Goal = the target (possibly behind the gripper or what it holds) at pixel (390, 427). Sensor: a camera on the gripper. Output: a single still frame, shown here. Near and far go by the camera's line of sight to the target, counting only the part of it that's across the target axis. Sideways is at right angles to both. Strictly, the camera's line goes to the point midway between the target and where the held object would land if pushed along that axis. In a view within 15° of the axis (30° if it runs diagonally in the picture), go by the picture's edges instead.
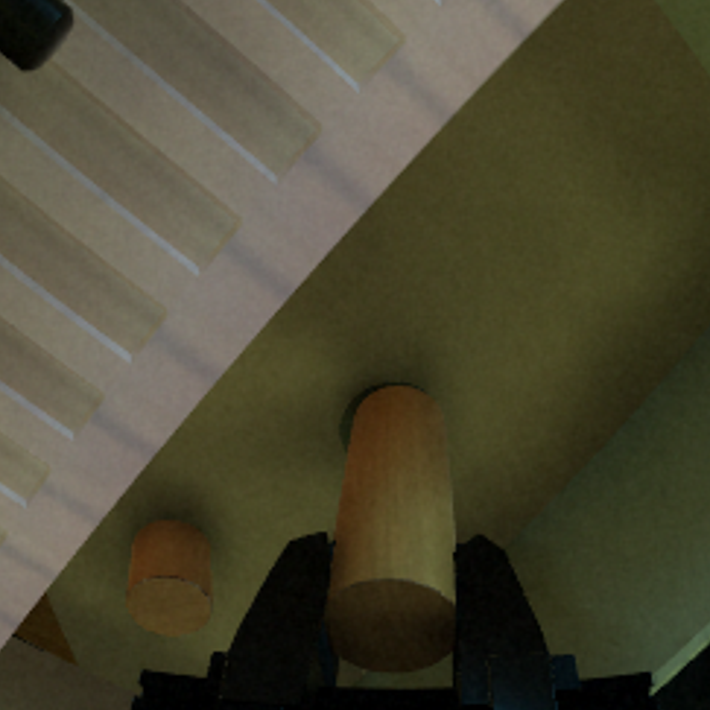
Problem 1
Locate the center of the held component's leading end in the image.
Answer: [399, 426]
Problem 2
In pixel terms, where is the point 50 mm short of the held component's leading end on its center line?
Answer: [395, 520]
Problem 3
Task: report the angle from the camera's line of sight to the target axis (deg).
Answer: 33°
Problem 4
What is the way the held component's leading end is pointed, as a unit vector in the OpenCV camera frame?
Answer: [0.00, -0.29, 0.96]
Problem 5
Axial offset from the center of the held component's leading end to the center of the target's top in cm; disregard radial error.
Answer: 1.1 cm
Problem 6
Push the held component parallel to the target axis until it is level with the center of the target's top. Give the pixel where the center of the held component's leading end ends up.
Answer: [391, 410]
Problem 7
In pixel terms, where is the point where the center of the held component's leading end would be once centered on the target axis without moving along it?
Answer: [397, 444]
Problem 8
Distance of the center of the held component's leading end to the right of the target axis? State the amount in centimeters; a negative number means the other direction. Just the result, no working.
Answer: 0.3
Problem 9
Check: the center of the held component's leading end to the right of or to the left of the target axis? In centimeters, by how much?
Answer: Right, 0.3 cm
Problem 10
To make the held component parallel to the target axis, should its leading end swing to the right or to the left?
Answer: Left
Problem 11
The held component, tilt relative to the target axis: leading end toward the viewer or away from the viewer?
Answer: Away
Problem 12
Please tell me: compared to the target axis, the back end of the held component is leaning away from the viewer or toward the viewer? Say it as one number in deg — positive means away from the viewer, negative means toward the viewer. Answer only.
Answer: -7
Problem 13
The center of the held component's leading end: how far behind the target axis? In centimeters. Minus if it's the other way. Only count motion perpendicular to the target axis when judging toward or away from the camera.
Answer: -0.6
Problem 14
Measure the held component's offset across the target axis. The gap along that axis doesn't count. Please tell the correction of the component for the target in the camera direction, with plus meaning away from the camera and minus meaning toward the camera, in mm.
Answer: +6 mm
